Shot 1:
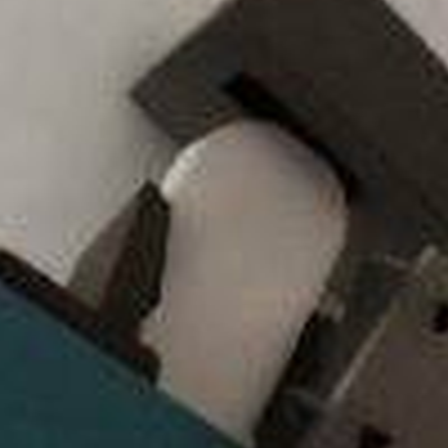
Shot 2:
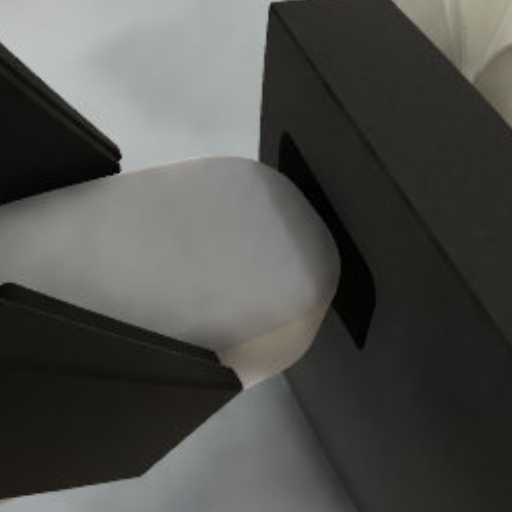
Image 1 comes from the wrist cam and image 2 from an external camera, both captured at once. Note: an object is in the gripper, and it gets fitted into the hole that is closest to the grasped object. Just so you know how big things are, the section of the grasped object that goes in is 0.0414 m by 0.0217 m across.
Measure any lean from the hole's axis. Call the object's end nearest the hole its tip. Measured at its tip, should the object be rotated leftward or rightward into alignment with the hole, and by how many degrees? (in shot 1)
Rightward, 11°

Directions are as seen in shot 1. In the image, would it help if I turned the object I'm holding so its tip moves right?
Yes

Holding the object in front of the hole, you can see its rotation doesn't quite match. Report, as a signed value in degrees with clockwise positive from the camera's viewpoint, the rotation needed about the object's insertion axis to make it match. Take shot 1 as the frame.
-2 degrees

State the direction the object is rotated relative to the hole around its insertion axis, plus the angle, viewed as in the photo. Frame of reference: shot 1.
clockwise, 2°

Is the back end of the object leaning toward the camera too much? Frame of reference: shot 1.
Yes

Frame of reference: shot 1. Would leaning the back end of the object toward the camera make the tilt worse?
Yes

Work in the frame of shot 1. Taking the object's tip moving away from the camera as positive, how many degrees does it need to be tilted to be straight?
-11°
